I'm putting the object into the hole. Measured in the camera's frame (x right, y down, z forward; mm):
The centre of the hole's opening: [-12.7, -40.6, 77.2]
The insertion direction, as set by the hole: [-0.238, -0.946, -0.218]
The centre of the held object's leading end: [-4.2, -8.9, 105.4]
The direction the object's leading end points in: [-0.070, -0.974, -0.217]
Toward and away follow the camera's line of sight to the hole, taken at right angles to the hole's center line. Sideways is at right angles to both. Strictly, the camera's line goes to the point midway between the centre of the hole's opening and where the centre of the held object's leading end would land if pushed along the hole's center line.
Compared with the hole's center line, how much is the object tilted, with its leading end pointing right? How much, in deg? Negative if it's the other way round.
10

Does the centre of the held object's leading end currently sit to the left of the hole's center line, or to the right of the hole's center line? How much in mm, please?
right, 1.0 mm

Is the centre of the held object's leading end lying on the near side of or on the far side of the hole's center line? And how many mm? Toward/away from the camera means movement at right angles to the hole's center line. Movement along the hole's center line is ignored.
far side, 20.3 mm
